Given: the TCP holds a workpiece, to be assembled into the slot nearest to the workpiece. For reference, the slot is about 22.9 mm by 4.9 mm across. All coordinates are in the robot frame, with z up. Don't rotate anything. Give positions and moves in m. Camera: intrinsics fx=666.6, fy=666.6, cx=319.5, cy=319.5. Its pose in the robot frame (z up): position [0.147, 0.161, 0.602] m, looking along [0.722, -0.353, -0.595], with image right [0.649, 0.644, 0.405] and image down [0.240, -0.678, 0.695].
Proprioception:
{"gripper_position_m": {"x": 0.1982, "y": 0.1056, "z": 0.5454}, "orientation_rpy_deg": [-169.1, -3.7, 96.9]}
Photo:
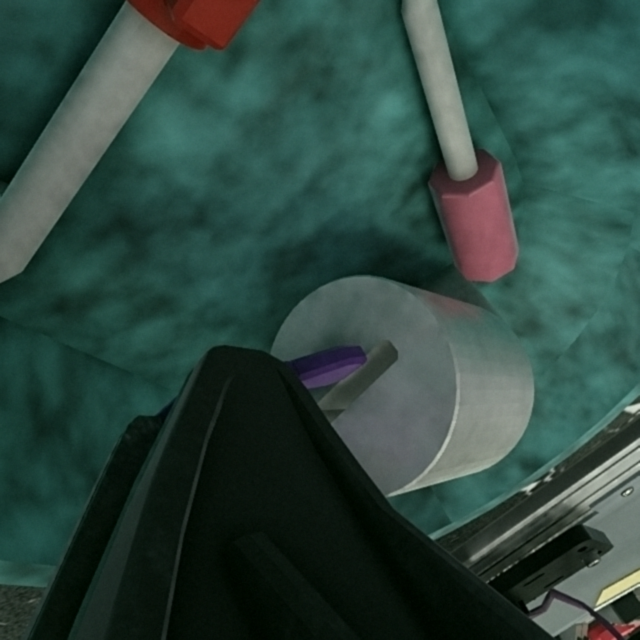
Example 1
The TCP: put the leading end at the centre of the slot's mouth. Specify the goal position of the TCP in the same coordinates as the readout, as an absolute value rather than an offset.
{"x": 0.2022, "y": 0.1084, "z": 0.5477}

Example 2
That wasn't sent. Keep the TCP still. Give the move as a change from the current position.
{"x": 0.0000, "y": 0.0000, "z": 0.0000}
